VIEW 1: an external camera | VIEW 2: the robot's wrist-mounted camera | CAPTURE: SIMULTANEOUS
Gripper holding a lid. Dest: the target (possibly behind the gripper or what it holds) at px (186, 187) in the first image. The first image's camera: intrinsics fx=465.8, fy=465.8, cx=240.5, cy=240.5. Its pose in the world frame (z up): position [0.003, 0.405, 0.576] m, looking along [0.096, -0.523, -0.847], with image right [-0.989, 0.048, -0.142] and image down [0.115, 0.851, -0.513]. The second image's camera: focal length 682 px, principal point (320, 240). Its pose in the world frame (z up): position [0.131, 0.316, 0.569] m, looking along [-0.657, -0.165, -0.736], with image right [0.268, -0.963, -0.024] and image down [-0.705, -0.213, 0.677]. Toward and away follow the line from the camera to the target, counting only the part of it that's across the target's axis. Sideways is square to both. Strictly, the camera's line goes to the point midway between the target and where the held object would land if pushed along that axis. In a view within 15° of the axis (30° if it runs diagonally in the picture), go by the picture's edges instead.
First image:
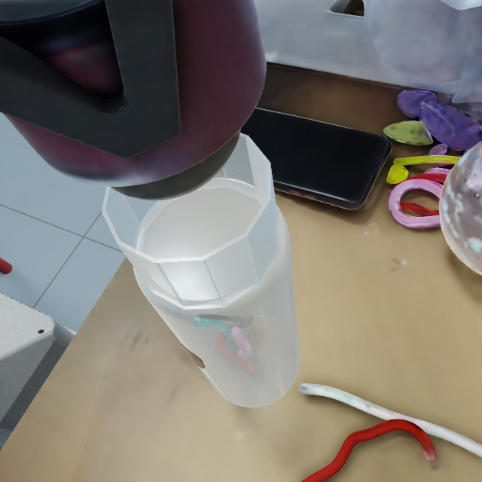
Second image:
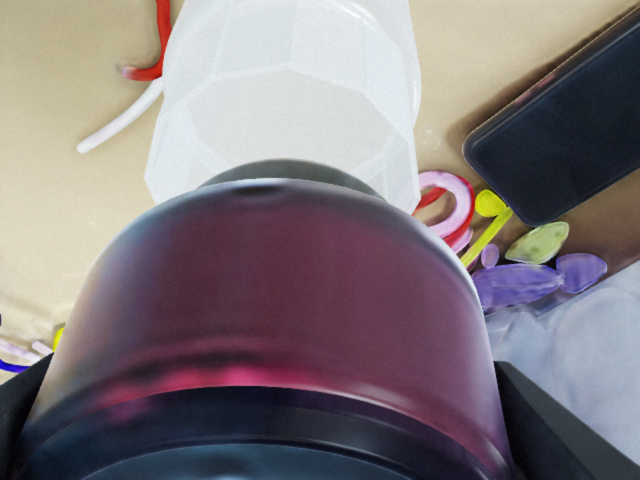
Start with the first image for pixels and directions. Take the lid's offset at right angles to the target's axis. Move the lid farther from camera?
No

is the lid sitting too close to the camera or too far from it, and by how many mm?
too far from the camera, 2.9 mm
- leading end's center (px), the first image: (170, 143)
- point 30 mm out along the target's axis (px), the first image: (162, 126)
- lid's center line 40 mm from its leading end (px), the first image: (117, 36)
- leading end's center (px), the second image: (290, 249)
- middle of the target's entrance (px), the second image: (282, 188)
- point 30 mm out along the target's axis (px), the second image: (272, 285)
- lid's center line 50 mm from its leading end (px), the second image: (271, 467)
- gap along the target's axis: 19.5 mm
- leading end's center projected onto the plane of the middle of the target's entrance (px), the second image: (295, 190)
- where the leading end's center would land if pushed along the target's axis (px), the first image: (185, 180)
